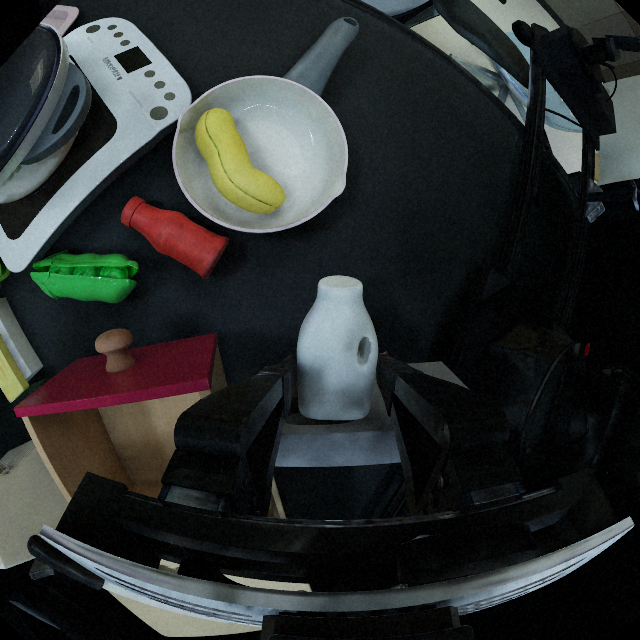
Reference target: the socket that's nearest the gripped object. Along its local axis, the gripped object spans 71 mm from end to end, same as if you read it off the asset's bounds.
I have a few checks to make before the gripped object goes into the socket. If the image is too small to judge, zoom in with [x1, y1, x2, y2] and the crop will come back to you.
[220, 240, 450, 470]
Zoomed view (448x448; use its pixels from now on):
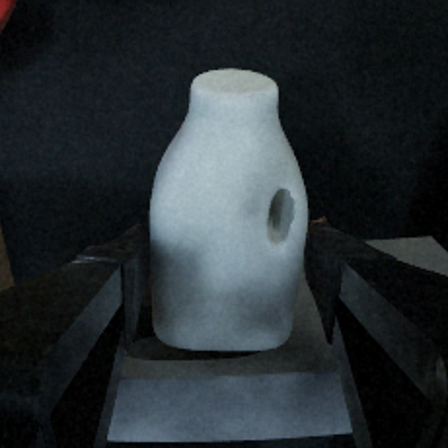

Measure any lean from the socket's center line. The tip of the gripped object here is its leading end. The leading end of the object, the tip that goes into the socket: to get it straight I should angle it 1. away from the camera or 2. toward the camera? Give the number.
2

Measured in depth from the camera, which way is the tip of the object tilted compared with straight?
Away from the camera

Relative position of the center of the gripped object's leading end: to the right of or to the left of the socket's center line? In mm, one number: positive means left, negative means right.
-8.8

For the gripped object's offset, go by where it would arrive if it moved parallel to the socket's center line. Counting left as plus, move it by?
8.8 mm

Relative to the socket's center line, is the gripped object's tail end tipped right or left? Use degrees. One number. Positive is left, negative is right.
-3

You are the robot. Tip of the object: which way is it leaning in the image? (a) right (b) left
b

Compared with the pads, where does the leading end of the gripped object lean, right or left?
Left
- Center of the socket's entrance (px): [192, 329]
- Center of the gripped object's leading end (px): [222, 316]
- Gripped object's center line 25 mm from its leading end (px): [226, 247]
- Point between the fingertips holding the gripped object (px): [226, 233]
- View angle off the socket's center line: 61 deg
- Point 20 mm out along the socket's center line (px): [189, 267]
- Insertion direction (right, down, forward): [0.05, 0.98, 0.21]
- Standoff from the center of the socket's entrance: 4.8 mm
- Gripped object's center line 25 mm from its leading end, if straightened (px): [219, 235]
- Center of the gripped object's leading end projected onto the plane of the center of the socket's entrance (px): [222, 330]
